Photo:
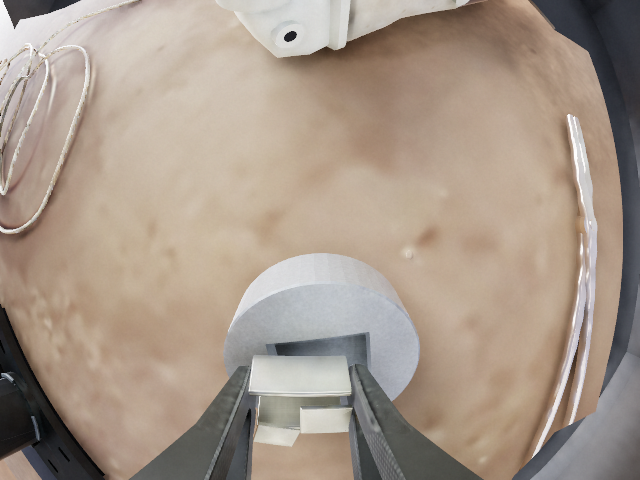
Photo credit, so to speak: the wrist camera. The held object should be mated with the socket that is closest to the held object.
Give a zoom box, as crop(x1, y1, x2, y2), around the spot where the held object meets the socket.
crop(130, 210, 400, 480)
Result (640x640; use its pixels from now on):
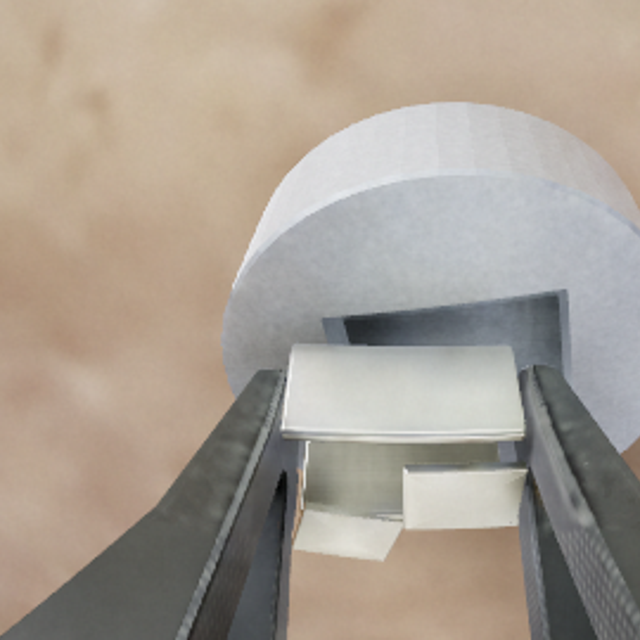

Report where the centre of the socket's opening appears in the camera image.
(456, 380)

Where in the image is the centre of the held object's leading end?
(401, 387)

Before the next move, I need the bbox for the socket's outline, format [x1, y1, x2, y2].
[320, 288, 574, 450]

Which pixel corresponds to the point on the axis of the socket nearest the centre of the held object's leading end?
(457, 389)

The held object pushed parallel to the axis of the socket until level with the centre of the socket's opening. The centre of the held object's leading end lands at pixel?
(402, 378)

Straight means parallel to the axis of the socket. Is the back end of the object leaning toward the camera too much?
No

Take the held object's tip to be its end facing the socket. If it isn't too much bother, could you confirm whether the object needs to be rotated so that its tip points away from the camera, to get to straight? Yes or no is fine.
Yes

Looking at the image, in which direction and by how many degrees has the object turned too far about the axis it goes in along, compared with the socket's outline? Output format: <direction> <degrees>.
clockwise 10

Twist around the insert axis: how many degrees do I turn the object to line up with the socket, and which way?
10°, counterclockwise

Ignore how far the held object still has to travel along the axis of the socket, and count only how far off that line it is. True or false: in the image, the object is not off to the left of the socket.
False

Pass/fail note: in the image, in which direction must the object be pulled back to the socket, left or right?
Right
